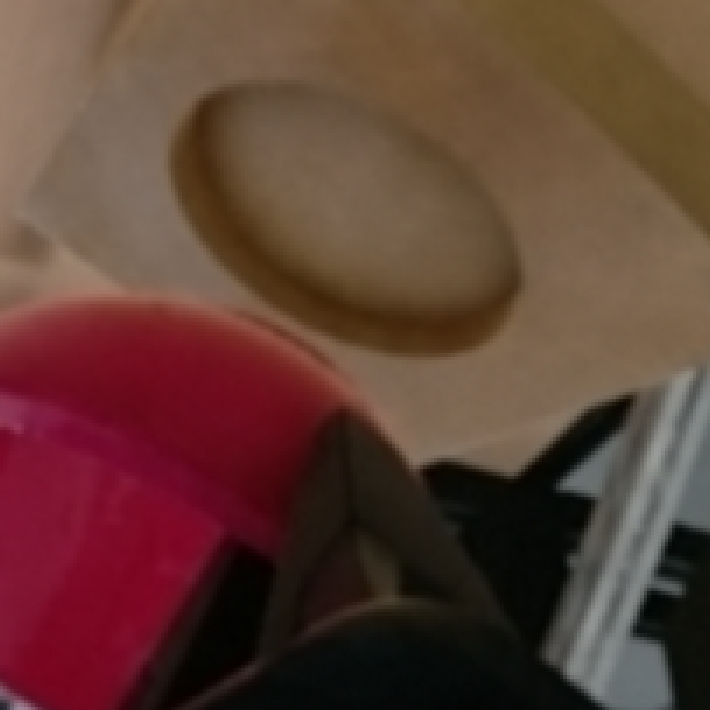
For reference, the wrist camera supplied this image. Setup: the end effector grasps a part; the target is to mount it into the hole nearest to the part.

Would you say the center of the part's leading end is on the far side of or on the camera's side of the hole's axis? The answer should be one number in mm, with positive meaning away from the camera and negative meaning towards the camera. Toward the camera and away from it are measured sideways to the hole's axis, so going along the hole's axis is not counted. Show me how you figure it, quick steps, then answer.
Leading end at (249, 410), hole at (337, 232)
Gap along the axis ≈ 36.1 mm
Pushed straight in, it lands at (334, 265)
Its miss has a component of 30.3 px away from the camera
Scale that way ≈ 3.03 px/mm
Offset = 30.3 / 3.03 = 10.0 mm
=> 10.0
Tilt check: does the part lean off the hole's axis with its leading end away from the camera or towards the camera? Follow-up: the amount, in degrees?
away, 8°
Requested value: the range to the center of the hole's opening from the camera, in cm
20.5 cm
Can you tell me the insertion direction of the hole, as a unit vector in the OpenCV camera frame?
[0.44, -0.81, 0.39]
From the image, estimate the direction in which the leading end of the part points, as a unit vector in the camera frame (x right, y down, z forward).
[0.41, -0.75, 0.52]
